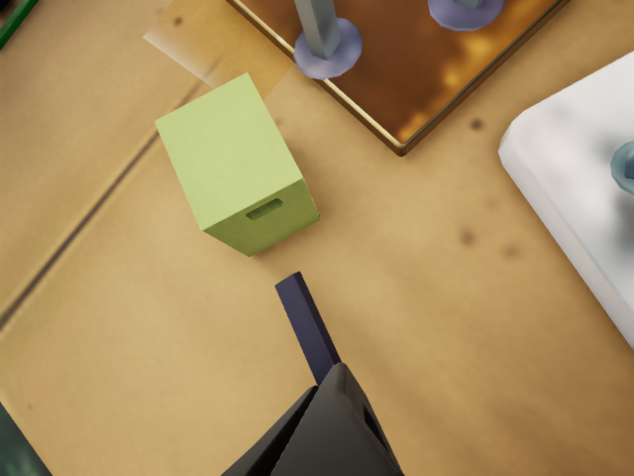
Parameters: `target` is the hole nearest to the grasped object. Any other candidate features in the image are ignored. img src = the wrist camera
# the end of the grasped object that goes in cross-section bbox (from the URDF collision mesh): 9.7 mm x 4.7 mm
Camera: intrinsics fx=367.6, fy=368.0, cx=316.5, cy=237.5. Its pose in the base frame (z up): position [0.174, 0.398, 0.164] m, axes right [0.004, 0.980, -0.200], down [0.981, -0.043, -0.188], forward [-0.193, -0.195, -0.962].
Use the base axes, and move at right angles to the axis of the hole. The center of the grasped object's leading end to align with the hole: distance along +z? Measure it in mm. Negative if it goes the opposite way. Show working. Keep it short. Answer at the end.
Move right ≈ 3.5 mm, along [-0.44, 0.88, -0.20]
Move farther from the camera ≈ 2.8 mm, along [0.09, -0.18, -0.98]
z: 3.5 × -0.2 + 2.8 × -0.98 = -3.4 mm
=> -3.4

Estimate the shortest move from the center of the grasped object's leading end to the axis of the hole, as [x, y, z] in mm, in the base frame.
[-1.3, 2.5, -3.5]

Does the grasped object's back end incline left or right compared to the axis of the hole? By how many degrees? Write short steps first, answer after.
Leading end at [286, 277]
30 mm back along its center line: [325, 364]
If it were straight, that would be at [327, 363]
The difference has a component of 2.0 px left
At about 3.27 px/mm, that's 2.0 / 3.27 = 0.6 mm
Its back end leans asin(0.6 / 30) = 1° that way, so its leading end points right
=> left, 1°

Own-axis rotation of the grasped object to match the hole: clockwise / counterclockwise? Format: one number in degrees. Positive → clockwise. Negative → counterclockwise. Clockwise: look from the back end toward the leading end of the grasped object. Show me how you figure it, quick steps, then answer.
Across its leading end, its midline runs from [277, 283] to [296, 270]
Matched to the hole, that would run from [273, 283] to [299, 271]
So it's rolled about 29° counterclockwise
=> 29

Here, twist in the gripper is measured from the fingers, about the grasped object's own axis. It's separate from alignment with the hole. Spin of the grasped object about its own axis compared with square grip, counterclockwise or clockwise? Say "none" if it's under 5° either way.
counterclockwise

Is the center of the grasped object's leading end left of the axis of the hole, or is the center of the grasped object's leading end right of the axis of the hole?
left

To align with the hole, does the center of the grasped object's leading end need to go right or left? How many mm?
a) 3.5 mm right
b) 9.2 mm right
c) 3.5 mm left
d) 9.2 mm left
a

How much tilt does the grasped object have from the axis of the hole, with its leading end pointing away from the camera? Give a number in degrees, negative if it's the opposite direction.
1

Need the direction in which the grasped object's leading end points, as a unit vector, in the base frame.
[-0.90, -0.43, -0.02]

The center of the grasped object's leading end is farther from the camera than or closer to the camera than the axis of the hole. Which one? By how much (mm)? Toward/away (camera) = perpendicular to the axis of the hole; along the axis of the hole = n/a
closer, 2.8 mm

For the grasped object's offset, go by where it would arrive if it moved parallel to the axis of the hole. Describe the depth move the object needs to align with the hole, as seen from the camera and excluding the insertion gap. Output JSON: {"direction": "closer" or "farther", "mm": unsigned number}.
{"direction": "farther", "mm": 2.8}

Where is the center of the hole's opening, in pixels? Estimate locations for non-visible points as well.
[265, 209]

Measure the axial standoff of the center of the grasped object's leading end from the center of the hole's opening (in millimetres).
26.2 mm

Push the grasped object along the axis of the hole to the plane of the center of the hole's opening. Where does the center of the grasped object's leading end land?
[254, 210]

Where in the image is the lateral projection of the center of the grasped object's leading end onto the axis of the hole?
[296, 274]
